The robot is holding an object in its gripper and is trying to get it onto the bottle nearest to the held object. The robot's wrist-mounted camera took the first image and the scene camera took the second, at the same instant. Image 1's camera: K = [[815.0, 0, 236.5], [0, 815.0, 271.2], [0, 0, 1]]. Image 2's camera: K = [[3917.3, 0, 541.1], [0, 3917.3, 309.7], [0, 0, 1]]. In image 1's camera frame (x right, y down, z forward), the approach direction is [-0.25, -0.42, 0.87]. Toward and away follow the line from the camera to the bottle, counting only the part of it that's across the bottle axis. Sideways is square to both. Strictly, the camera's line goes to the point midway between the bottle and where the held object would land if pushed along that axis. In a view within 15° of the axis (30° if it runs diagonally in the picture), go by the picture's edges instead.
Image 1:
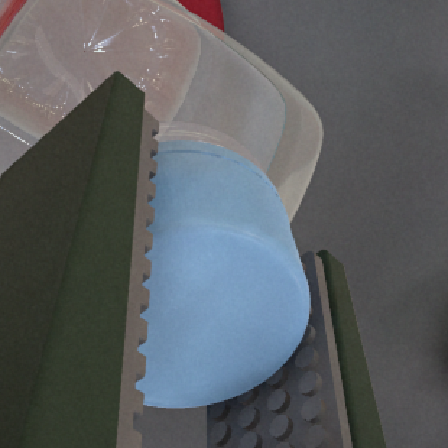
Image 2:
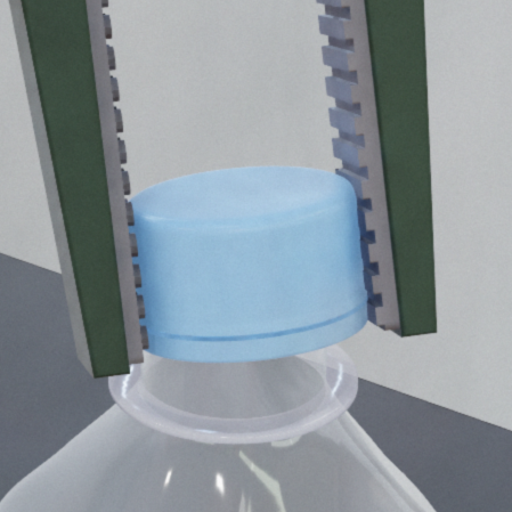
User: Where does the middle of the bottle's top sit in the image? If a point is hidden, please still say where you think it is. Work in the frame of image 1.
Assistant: (171, 233)
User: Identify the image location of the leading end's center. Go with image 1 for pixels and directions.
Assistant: (176, 237)
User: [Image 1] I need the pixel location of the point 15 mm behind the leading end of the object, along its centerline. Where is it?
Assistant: (186, 306)
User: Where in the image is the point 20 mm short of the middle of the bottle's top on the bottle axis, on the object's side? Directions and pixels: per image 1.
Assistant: (200, 292)
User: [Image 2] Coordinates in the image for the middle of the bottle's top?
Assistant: (233, 373)
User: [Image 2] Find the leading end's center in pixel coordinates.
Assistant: (251, 329)
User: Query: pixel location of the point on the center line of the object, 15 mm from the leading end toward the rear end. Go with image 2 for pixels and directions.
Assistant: (241, 220)
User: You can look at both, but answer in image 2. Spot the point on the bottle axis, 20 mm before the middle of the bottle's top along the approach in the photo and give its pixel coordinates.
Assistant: (236, 240)
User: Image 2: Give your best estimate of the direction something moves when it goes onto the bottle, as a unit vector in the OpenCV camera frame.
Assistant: [-0.05, 0.88, 0.46]
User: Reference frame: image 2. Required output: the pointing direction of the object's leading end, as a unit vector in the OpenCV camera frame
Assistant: [0.07, 0.96, 0.28]
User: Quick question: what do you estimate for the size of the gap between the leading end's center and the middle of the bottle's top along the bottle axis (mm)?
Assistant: 7.3 mm
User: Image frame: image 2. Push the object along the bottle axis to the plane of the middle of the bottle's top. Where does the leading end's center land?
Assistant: (250, 376)
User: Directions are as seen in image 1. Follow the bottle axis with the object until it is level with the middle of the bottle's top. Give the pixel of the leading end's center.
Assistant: (166, 218)
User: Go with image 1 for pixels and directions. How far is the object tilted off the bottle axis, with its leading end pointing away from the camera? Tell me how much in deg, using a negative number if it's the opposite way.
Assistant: -9
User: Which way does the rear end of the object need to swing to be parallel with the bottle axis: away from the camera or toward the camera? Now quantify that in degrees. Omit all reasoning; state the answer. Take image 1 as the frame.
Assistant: toward, 9 deg
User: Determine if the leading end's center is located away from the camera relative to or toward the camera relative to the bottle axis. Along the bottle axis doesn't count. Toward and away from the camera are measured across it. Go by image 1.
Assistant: toward
